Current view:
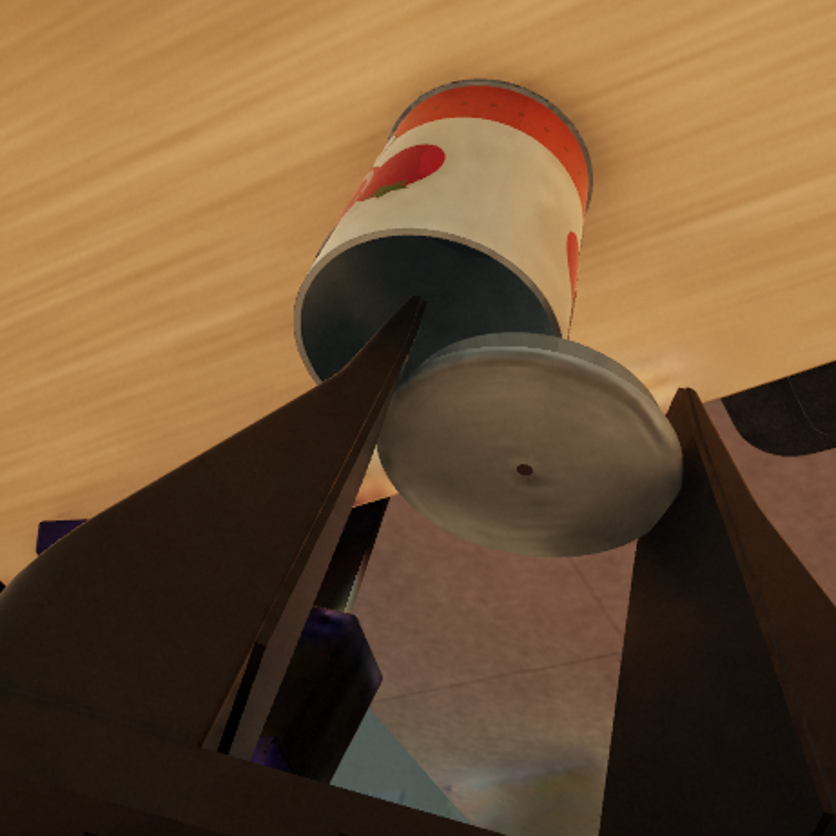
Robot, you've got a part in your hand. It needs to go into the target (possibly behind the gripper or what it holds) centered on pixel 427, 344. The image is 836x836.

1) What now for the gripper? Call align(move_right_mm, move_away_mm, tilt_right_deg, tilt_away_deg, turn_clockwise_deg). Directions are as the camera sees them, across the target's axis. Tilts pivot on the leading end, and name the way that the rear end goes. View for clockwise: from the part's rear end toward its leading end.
align(-19.5, -3.9, 0, -6, 0)
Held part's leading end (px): (533, 427)
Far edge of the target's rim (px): (407, 436)
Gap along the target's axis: 7.7 mm
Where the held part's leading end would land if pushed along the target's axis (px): (539, 392)
